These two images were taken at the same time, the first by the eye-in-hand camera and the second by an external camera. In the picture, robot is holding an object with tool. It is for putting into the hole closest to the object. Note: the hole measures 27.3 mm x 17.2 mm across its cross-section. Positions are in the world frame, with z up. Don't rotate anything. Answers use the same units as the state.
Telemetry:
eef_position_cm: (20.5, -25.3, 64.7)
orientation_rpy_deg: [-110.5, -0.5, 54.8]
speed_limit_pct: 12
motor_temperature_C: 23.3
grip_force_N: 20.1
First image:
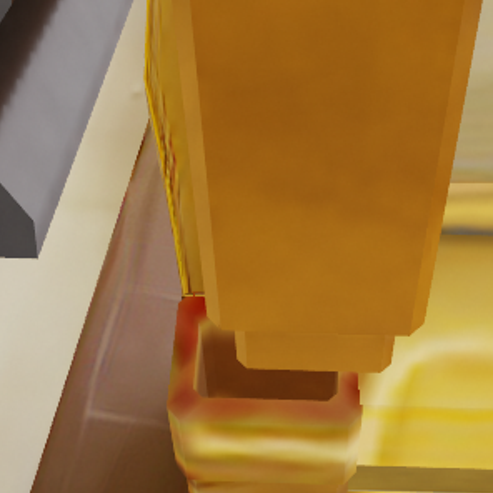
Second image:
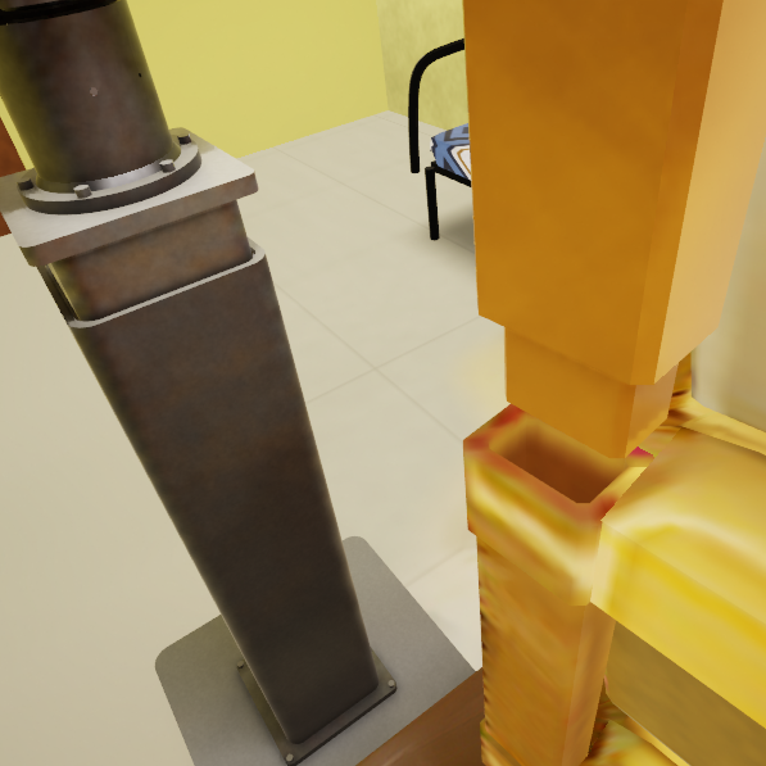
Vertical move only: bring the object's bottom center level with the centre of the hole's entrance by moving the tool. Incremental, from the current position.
(0.0, 0.0, -2.3)
